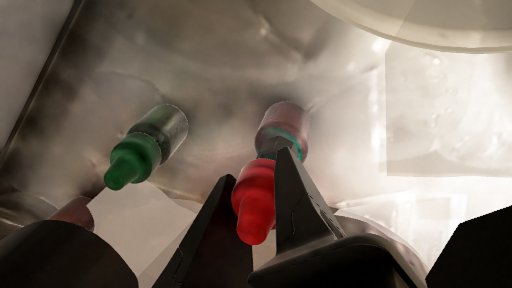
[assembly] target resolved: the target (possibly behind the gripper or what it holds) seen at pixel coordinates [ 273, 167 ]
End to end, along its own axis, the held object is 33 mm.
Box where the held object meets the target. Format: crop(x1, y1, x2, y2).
crop(180, 100, 350, 270)
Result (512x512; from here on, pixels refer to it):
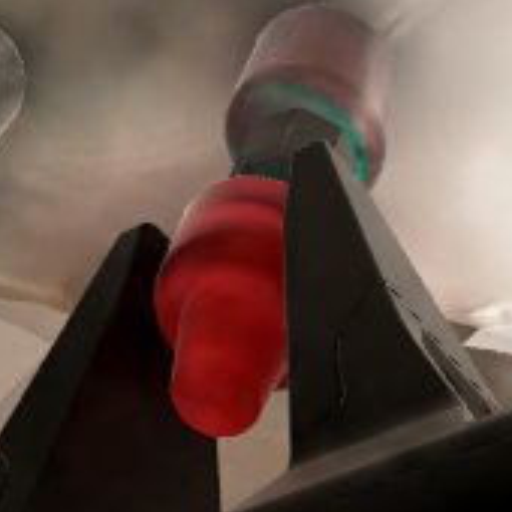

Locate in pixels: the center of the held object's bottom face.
(263, 251)

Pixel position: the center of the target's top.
(281, 203)

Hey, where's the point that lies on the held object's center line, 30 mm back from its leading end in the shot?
(210, 388)

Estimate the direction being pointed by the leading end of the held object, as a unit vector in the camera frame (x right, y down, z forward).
[0.21, -0.39, 0.90]

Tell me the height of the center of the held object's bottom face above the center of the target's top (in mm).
17.3 mm

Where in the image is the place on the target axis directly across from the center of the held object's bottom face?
(258, 264)

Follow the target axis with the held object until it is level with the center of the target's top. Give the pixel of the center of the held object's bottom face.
(287, 191)

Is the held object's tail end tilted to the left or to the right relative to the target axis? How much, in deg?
0 deg

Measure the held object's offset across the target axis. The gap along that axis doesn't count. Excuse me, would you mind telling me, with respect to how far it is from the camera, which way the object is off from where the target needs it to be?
Too near the camera

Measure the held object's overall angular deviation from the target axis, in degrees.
1 deg
